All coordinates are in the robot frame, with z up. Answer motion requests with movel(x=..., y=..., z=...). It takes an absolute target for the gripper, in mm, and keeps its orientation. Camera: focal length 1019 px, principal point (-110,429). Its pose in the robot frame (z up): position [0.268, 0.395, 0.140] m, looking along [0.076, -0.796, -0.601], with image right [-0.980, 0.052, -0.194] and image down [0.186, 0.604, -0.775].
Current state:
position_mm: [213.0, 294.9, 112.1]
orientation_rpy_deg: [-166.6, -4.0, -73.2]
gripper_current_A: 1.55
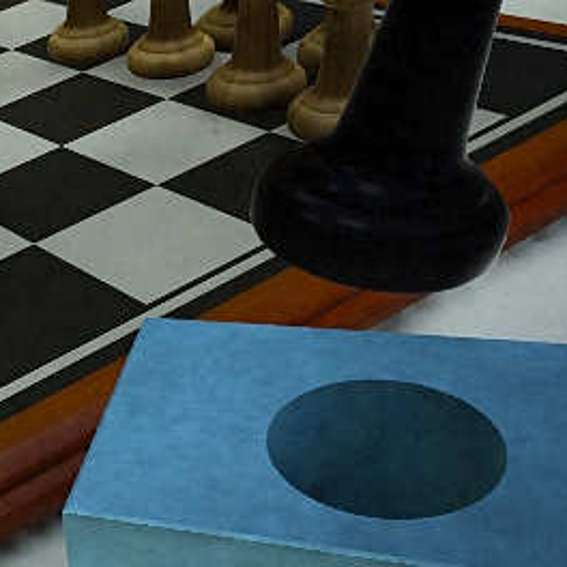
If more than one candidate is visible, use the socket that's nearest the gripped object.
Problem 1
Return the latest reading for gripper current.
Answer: 1.55 A
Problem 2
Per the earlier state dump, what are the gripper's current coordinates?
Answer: [213.0, 294.9, 112.1]
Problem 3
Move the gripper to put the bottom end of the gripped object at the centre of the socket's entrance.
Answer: movel(x=208.7, y=295.6, z=81.1)
